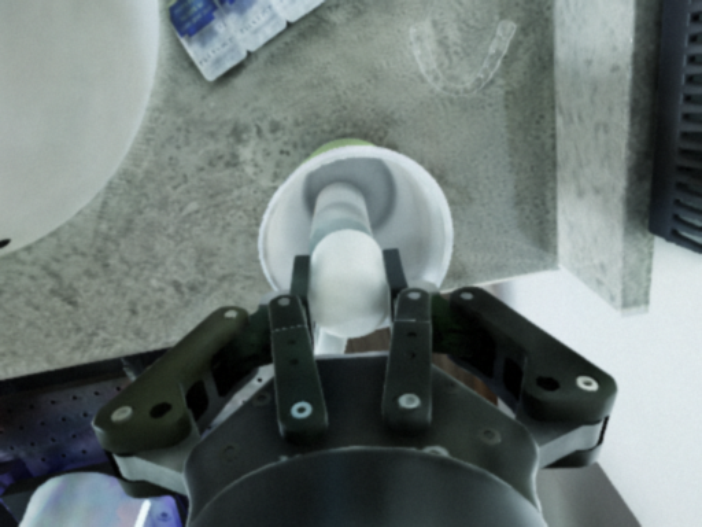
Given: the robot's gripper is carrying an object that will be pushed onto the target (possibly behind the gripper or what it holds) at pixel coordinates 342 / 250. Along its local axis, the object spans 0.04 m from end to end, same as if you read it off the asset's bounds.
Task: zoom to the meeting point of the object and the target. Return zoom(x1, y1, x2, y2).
zoom(260, 190, 420, 350)
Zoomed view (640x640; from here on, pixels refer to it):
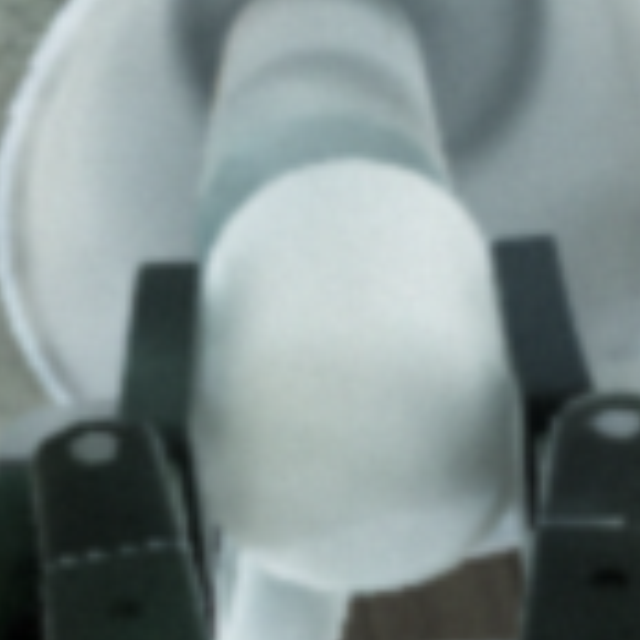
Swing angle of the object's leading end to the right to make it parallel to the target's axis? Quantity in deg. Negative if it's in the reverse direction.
0
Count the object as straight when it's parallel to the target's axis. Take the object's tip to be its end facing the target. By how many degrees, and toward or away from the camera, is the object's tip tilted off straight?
3 degrees, toward the camera.
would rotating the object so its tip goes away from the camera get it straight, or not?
yes
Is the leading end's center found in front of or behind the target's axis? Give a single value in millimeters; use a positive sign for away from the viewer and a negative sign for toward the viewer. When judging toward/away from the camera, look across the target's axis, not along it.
-1
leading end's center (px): (348, 290)
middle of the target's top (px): (328, 241)
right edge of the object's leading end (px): (491, 281)
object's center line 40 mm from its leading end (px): (361, 464)
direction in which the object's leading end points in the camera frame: [-0.04, -0.45, 0.89]
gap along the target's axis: 18 mm
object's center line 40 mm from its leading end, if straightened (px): (360, 444)
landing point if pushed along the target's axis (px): (344, 237)
